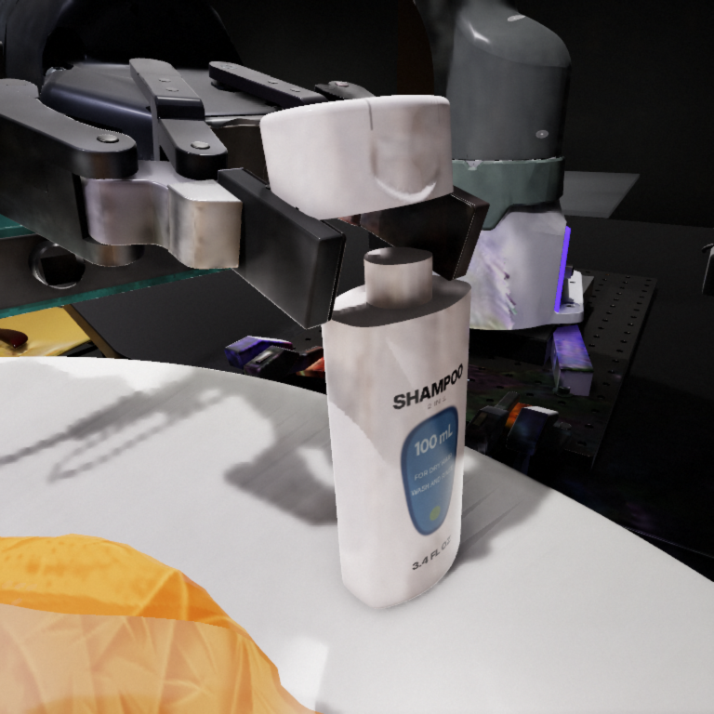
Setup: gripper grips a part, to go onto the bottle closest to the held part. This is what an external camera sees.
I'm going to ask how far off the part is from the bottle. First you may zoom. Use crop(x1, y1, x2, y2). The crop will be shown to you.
crop(210, 90, 540, 420)
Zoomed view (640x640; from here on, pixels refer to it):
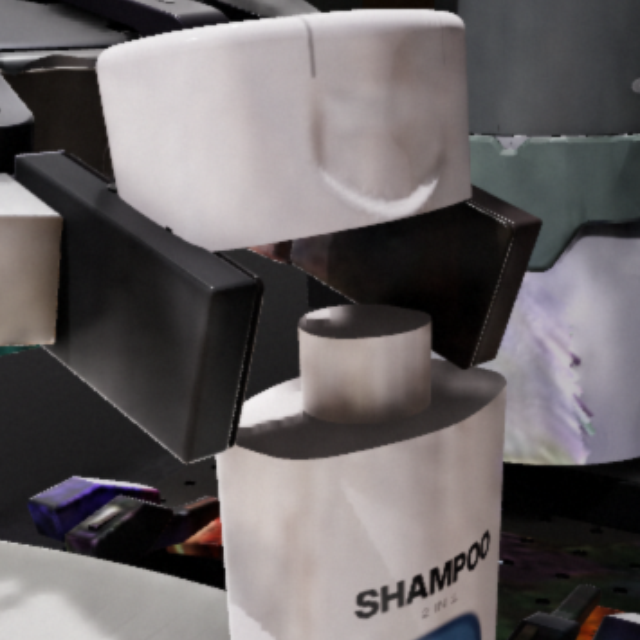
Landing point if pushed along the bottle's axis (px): (312, 340)
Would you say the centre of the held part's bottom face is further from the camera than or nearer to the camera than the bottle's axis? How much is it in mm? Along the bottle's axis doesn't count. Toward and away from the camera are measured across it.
10 mm nearer
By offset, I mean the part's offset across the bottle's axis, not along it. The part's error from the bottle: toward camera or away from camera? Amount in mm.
Toward camera, 10 mm.
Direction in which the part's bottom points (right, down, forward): [0.11, 0.93, 0.36]
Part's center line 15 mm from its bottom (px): (294, 88)
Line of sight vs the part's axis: 85°
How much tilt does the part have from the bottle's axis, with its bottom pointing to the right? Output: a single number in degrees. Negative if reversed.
4
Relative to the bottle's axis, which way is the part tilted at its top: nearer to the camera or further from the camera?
Further
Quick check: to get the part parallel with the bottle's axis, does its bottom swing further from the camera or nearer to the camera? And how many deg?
3° further
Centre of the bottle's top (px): (364, 319)
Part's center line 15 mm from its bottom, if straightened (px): (301, 88)
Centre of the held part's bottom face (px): (307, 221)
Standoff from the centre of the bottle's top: 15 mm
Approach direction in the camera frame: [0.05, 0.91, 0.42]
